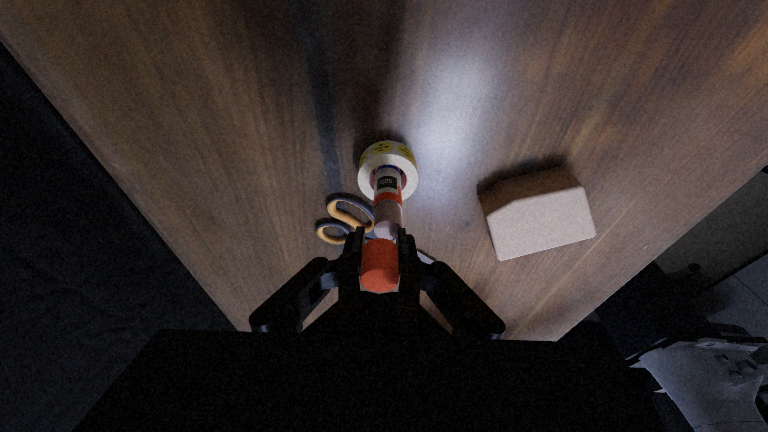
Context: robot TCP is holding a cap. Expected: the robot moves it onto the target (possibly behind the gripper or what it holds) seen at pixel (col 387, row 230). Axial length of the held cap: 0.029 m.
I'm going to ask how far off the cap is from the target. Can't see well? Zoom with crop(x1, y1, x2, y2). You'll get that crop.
crop(310, 180, 440, 310)
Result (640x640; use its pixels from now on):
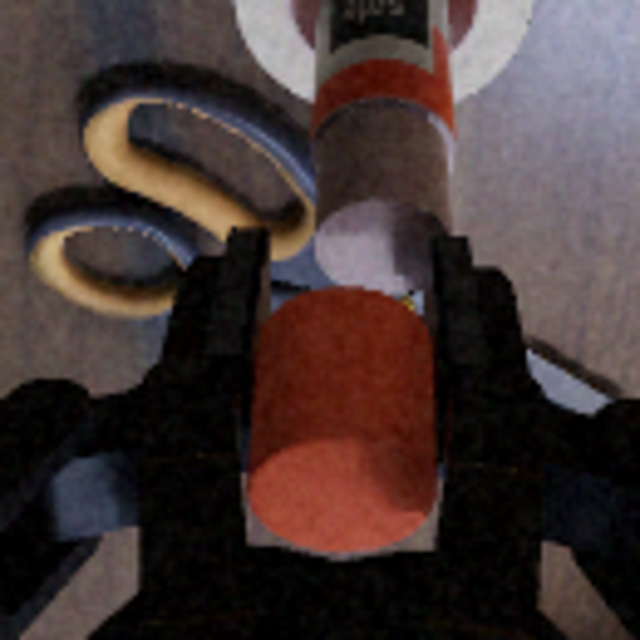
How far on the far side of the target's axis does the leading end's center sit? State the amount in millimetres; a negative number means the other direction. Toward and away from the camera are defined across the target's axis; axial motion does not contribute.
-3
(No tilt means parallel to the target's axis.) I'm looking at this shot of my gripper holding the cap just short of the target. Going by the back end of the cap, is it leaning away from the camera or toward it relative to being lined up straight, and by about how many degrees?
Toward the camera, 4.3°
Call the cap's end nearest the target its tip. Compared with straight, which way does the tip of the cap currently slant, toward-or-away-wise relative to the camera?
Away from the camera
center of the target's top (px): [382, 249]
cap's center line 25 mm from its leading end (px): [342, 477]
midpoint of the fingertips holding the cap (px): [346, 299]
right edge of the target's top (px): [452, 250]
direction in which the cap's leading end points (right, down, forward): [0.01, -0.63, 0.78]
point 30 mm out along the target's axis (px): [382, 389]
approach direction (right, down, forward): [0.01, -0.68, 0.73]
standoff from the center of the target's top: 25 mm
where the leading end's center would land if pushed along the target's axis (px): [348, 235]
